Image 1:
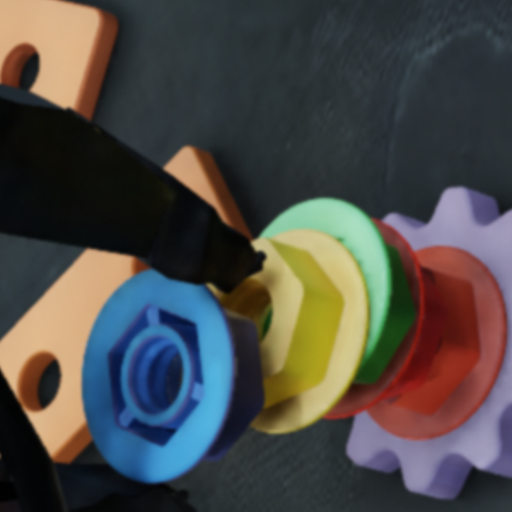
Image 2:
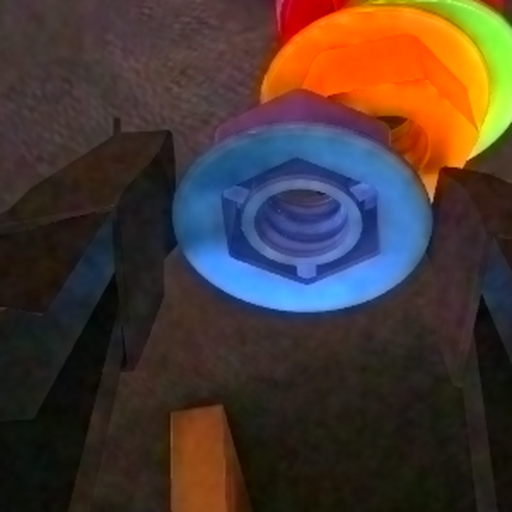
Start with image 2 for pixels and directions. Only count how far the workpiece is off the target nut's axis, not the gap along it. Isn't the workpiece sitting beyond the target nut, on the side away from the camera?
No
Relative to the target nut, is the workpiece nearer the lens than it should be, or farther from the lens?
Nearer
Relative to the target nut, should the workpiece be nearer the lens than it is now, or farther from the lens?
Farther
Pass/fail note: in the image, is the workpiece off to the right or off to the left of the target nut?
Off to the left
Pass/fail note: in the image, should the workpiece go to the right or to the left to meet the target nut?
To the right
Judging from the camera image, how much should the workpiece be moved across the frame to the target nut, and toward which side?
11.4 mm toward the right
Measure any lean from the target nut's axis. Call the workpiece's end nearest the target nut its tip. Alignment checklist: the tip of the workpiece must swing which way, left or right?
left
